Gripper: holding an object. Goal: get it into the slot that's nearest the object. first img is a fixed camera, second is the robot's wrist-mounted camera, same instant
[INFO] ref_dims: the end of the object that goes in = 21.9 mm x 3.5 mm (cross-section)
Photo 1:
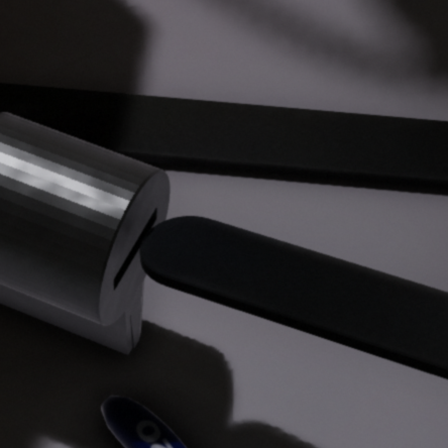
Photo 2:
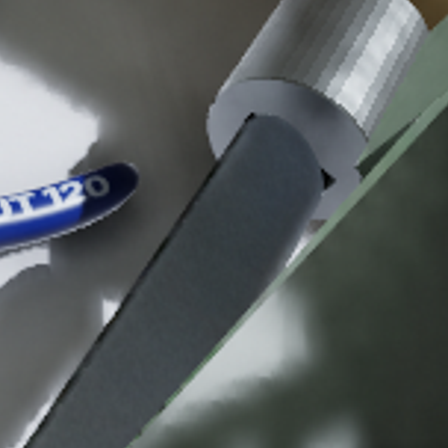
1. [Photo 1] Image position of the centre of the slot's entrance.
(135, 248)

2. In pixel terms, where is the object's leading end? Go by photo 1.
(146, 238)

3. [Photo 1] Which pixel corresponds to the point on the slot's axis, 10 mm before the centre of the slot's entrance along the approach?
(174, 263)

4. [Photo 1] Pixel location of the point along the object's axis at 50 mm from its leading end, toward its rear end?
(348, 303)

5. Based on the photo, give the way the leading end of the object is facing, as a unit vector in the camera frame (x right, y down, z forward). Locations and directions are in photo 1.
[-0.86, -0.28, 0.42]

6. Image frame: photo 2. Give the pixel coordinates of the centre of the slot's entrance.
(289, 151)

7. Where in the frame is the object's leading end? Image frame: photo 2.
(296, 137)

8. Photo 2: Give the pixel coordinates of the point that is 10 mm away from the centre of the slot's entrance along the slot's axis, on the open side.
(271, 181)

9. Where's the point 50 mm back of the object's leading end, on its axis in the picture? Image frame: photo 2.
(208, 283)

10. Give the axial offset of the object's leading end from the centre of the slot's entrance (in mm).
3.6 mm

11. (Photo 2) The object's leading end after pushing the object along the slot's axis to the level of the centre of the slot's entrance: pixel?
(303, 127)

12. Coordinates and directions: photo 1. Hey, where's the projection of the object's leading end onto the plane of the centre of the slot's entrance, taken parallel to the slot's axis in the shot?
(131, 232)

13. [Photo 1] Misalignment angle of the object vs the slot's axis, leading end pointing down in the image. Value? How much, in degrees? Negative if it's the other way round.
3

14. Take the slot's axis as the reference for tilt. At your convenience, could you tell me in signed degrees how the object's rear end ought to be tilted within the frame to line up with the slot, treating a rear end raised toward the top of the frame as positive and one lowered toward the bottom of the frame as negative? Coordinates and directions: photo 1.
-3°

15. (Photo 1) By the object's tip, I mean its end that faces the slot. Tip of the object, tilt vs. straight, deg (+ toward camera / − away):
-9°

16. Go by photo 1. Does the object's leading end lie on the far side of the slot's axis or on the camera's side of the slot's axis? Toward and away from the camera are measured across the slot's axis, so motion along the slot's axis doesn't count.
Camera's side

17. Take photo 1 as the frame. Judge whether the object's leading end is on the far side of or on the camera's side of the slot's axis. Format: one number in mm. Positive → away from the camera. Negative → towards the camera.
-8.1

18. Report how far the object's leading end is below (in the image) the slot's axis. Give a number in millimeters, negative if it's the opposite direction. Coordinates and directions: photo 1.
-3.1

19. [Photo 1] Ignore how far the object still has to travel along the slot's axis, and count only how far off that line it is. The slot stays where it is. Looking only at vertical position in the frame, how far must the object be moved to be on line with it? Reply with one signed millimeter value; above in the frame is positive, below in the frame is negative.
-3.1 mm

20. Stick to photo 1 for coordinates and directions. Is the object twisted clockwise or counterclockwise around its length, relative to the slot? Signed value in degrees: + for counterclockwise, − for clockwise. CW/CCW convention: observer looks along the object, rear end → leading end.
-10

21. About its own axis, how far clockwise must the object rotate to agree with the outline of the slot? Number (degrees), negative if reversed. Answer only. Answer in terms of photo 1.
-10
